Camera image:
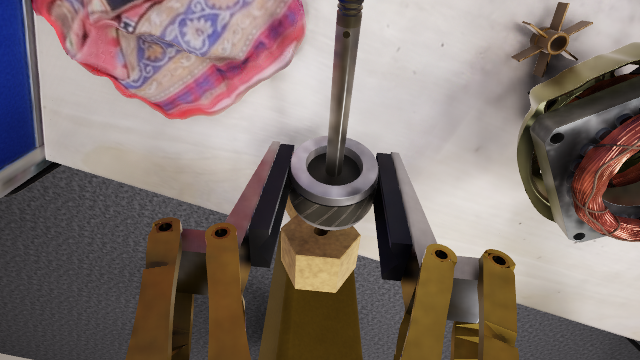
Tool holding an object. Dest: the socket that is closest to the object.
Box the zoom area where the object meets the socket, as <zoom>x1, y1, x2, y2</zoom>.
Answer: <zoom>280, 160, 380, 260</zoom>
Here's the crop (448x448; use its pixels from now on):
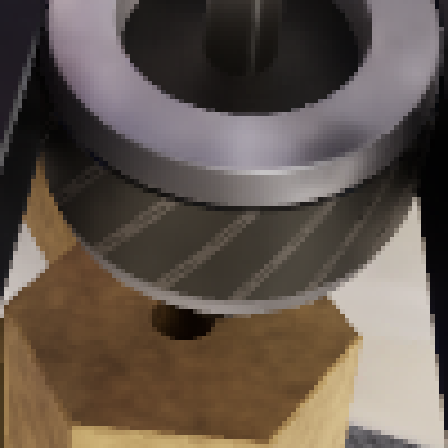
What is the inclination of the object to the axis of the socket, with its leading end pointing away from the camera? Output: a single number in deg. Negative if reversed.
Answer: 15
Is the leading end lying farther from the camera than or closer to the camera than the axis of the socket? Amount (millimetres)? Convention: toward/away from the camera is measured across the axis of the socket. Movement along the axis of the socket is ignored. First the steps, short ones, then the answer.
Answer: Leading end at (215, 297), socket at (182, 317)
Gap along the axis ≈ 3.8 mm
Pushed straight in, it lands at (213, 317)
Its miss has a component of 3.0 px farther from the camera
Scale that way ≈ 5.0 px/mm
Offset = 3.0 / 5.0 = 0.6 mm
Final answer: 0.6 mm farther
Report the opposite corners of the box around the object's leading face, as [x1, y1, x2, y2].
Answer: [185, 272, 245, 323]
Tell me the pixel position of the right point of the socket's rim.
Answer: (214, 320)
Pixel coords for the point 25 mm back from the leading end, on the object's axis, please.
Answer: (226, 184)
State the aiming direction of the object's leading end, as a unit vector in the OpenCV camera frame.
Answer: [-0.04, 0.66, 0.75]
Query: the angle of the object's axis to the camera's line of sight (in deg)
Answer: 34
